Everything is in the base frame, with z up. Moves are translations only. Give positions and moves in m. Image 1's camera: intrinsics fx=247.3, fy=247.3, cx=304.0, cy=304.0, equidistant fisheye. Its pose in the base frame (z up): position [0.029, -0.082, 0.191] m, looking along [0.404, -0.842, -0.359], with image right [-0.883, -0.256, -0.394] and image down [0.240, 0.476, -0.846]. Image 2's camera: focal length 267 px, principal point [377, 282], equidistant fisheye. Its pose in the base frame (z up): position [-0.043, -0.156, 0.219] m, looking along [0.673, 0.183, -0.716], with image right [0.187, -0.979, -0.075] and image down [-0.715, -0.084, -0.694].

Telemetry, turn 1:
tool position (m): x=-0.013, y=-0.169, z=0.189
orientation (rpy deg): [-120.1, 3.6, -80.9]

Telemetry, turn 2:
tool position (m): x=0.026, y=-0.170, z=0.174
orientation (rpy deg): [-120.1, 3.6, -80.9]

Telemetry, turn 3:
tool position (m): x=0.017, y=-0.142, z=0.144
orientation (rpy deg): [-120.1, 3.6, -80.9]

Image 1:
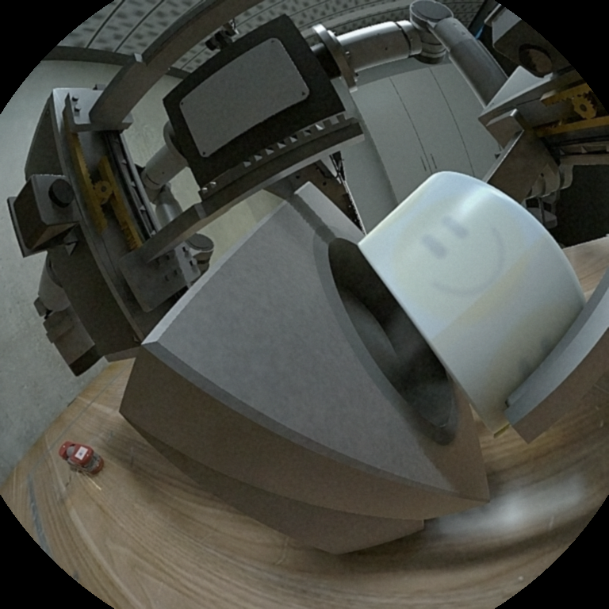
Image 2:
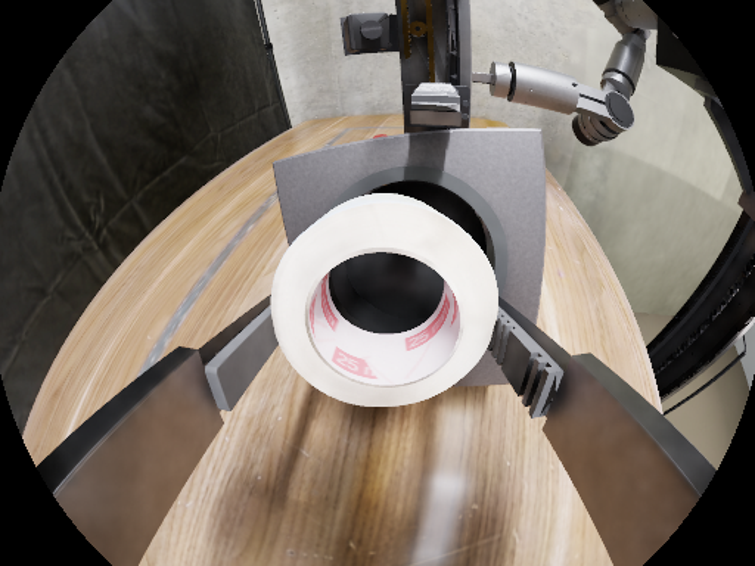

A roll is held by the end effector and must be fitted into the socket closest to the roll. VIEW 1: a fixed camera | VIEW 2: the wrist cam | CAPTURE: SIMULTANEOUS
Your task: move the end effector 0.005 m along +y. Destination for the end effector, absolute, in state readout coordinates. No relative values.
x=0.017, y=-0.137, z=0.144
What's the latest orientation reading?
[-120.1, 3.6, -80.9]
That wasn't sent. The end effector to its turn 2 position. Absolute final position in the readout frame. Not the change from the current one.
x=0.026, y=-0.170, z=0.174
